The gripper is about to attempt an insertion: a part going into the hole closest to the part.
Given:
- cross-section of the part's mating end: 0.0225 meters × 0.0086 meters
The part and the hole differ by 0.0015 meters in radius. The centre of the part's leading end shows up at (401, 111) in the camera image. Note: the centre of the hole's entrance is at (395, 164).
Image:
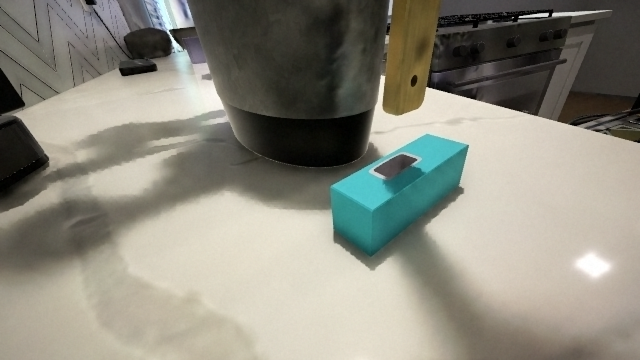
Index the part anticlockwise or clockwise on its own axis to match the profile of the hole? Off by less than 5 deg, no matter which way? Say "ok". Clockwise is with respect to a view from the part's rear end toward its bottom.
ok

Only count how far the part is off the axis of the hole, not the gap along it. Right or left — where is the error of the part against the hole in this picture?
Right

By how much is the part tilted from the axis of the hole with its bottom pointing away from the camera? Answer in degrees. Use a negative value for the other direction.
-2

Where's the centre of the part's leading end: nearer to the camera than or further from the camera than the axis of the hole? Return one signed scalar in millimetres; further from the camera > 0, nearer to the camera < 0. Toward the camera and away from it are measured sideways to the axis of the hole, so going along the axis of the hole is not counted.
-1.3

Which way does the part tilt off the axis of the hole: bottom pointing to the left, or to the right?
Left
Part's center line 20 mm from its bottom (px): (407, 65)
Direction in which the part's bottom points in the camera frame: [0.04, 0.85, 0.52]

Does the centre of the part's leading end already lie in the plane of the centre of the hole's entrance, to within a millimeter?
No
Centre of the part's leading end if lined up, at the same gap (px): (399, 110)
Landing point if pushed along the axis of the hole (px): (397, 166)
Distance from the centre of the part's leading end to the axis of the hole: 1.5 mm
